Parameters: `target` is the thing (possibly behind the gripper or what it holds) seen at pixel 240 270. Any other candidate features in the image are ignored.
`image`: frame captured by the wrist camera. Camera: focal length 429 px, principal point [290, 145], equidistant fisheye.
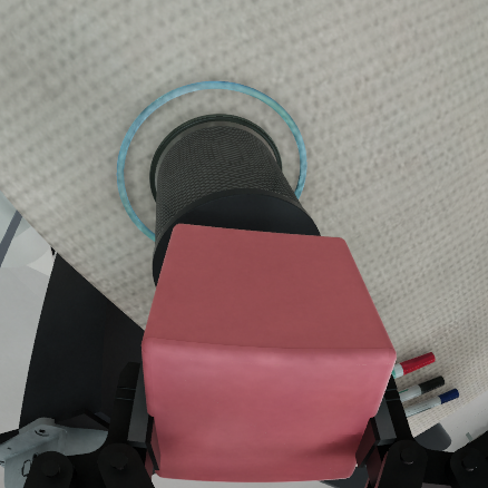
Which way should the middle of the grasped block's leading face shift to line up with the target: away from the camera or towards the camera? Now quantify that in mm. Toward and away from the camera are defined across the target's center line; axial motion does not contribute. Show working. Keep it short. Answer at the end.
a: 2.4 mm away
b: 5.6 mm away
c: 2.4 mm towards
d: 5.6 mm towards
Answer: Leading end at [255, 302], target at [240, 270]
Gap along the axis ≈ 29.1 mm
Pushed straight on, it lands at [242, 260]
Its miss has a component of 8.9 px towards the camera
Scale that way ≈ 1.58 px/mm
Offset = 8.9 / 1.58 = 5.6 mm
Final answer: b
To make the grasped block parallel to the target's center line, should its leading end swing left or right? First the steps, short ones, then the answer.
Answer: Leading end at [255, 302]
50 mm back along its center line: [262, 392]
If it were straight, that would be at [286, 398]
The difference has a component of 21.4 px left
At about 3.0 px/mm, that's 21.4 / 3.0 = 7.1 mm
Its rear end leans asin(7.1 / 50) = 8° that way, so its leading end points right
Final answer: left
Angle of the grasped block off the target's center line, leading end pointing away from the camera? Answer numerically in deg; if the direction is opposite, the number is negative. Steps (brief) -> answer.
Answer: If it were straight, the grasped block would be seen about 46° from end-on
It's seen about 38° from end-on
Its rear end leans 46 - 38 = 8° towards the camera, so its leading end points away from the camera
Final answer: 8
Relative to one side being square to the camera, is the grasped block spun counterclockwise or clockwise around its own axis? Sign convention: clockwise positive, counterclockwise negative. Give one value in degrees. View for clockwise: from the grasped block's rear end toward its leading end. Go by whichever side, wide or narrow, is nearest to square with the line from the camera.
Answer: 9
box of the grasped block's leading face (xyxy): [172, 220, 351, 361]
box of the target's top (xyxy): [152, 194, 324, 329]
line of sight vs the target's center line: 41°
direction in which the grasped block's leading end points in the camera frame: [-0.11, -0.30, 0.95]
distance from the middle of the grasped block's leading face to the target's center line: 6.1 mm
